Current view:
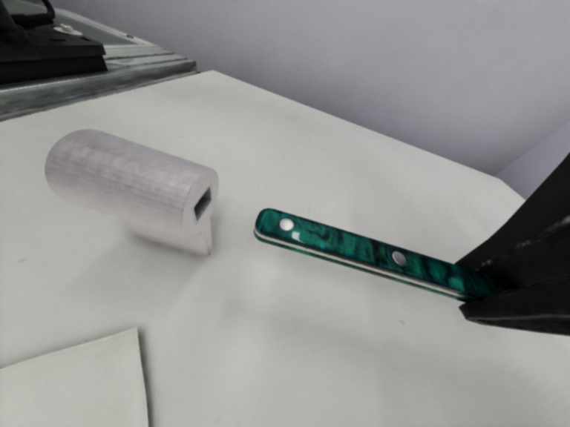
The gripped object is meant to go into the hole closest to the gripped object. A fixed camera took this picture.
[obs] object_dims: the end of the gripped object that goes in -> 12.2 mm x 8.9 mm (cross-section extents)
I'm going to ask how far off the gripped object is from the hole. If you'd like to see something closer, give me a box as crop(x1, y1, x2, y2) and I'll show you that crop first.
crop(130, 100, 370, 340)
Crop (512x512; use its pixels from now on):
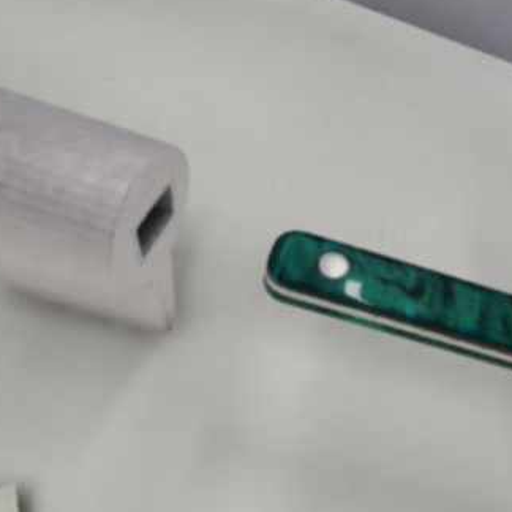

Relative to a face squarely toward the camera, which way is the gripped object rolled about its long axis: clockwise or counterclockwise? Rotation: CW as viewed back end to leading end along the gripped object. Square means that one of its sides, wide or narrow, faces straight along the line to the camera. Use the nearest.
Clockwise

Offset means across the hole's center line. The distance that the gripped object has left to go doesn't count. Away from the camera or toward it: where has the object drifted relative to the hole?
Toward it

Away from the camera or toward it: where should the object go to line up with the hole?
Away from it

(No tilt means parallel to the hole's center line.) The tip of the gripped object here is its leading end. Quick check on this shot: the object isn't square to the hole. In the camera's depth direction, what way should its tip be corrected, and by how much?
Toward the camera, 2°

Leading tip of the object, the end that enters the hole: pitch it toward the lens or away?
Toward the lens
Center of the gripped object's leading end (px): x=268, y=259
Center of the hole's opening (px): x=156, y=221
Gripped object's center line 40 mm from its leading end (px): x=468, y=320
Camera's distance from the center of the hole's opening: 8.2 cm
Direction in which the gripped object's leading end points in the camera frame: [-0.95, -0.29, -0.04]
